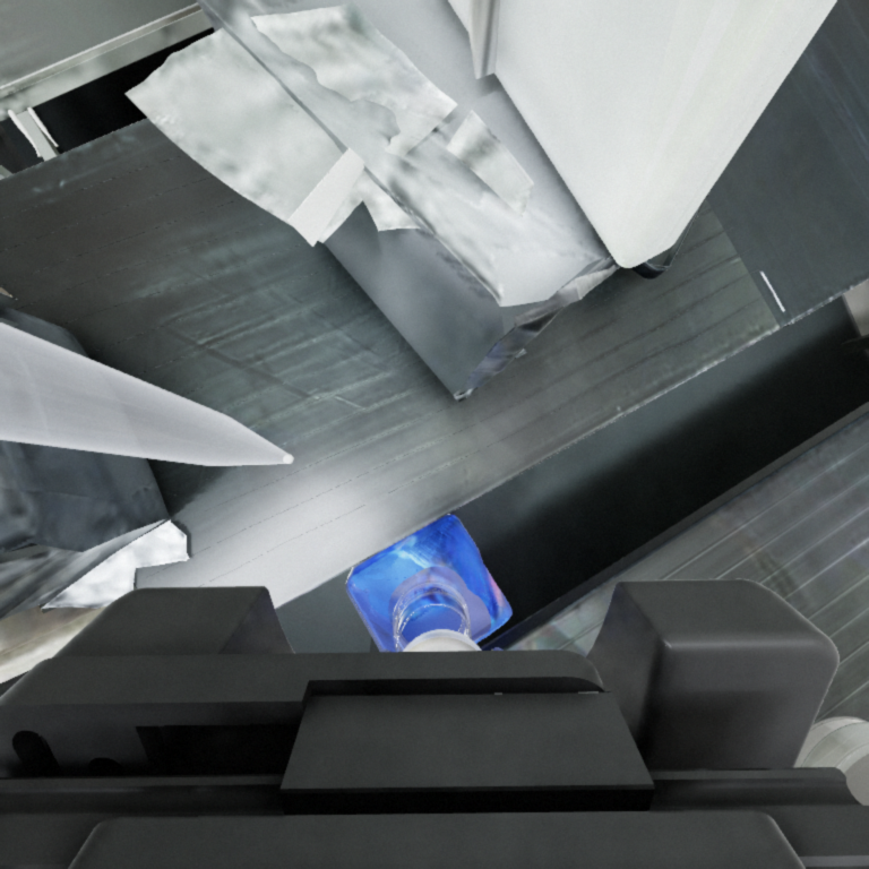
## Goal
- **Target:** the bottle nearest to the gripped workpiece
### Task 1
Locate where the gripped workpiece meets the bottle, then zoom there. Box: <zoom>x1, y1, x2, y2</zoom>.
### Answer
<zoom>320, 610, 560, 850</zoom>
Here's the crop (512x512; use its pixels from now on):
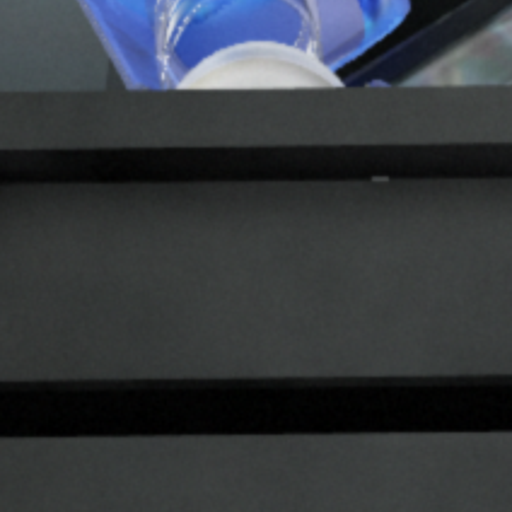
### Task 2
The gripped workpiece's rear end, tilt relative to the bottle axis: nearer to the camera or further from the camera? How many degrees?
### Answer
19 degrees nearer
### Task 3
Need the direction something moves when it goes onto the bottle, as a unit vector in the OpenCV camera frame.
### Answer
[-0.10, 0.09, 0.99]
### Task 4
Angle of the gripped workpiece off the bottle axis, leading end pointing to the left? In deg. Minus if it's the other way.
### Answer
-2
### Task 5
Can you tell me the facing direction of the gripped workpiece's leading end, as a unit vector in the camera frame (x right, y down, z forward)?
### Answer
[0.01, 0.40, 0.92]
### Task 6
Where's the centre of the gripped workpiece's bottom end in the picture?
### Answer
(261, 165)
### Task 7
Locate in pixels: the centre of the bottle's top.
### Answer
(243, 69)
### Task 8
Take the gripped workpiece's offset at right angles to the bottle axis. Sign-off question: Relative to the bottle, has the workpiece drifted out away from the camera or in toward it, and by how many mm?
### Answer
Out away from the camera, 10.4 mm
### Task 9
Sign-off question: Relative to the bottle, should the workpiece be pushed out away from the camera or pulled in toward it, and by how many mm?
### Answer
In toward the camera, 10.4 mm
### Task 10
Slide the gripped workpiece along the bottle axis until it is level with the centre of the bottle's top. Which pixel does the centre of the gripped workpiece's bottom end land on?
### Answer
(252, 122)
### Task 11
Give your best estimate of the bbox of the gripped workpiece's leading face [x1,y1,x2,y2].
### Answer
[150, 41, 372, 303]
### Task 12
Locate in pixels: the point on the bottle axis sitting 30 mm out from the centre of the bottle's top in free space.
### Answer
(261, 151)
